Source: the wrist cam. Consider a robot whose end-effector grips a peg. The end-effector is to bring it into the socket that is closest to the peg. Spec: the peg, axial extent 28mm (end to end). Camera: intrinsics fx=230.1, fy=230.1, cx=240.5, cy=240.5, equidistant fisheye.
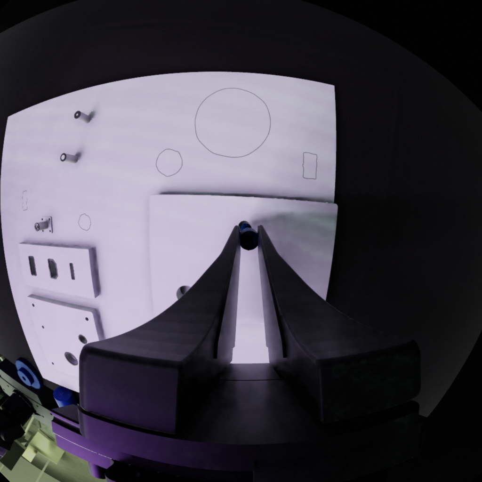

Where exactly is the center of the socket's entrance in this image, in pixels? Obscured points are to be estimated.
(244, 226)
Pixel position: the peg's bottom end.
(245, 228)
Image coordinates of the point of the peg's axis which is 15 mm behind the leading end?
(247, 234)
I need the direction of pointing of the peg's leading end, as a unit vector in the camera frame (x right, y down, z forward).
[-0.05, -0.31, 0.95]
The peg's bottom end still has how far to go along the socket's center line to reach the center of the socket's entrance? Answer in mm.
Unclear when looking along the axis: roughly 0 to 17 mm. A side view would help.
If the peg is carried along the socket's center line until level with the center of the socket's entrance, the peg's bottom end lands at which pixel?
(245, 226)
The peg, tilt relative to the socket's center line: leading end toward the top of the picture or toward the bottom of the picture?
Up
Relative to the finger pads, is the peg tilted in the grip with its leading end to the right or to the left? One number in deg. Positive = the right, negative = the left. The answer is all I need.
-4.7
